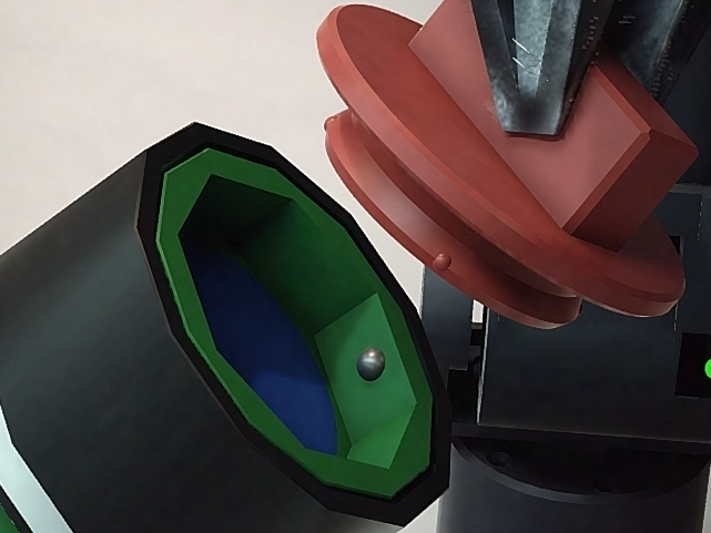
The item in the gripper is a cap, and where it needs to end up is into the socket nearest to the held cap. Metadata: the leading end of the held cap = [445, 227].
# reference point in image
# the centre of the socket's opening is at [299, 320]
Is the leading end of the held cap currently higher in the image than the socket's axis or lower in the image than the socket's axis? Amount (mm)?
lower, 0.7 mm

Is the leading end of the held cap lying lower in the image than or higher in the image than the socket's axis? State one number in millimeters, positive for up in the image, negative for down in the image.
-0.7

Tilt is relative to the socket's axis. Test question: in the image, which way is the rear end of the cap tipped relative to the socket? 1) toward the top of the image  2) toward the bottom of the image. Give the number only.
1

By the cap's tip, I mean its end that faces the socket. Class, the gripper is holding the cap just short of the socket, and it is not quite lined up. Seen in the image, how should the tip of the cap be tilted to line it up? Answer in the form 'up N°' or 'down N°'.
up 16°

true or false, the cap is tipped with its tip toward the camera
true

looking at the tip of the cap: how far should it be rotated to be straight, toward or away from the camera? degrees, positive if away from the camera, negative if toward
+10°
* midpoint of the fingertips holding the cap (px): [560, 141]
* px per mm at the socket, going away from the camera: 3.6
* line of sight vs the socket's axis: 61 degrees
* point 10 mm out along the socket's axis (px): [354, 283]
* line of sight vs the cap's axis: 74 degrees
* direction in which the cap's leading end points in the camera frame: [-0.59, 0.75, 0.29]
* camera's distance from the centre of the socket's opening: 56.5 cm
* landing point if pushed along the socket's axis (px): [302, 325]
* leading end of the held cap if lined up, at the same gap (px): [442, 222]
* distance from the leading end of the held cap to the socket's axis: 0.7 mm
